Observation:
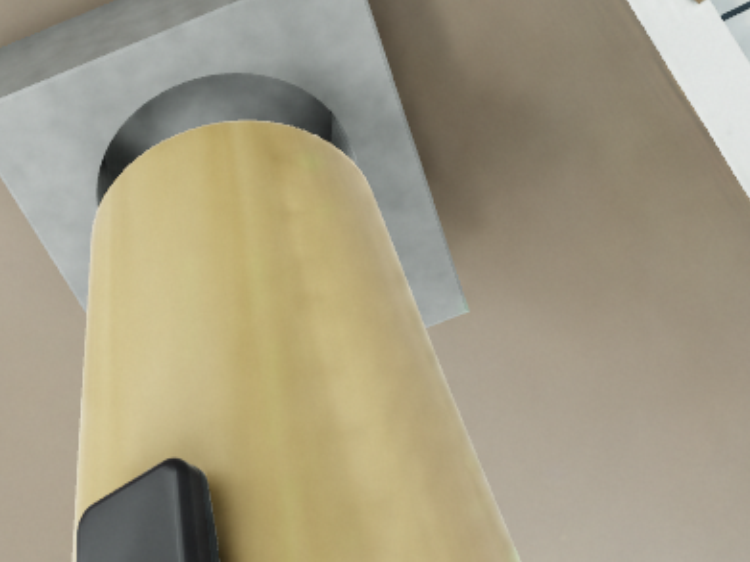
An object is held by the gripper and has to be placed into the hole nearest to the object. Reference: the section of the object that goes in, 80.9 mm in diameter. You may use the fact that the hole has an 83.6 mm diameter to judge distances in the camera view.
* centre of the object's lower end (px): (236, 234)
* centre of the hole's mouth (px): (230, 194)
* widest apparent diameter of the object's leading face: 280 px
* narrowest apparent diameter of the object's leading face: 209 px
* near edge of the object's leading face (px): (213, 119)
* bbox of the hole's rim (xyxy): [96, 73, 358, 298]
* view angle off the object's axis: 42°
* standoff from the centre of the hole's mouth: 28 mm
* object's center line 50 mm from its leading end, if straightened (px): (261, 358)
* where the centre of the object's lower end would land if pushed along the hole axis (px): (226, 184)

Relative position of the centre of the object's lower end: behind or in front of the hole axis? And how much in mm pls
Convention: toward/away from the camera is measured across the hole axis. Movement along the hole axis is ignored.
in front, 4 mm

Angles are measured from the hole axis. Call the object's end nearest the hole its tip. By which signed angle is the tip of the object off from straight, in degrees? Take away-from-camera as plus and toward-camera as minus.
-7°
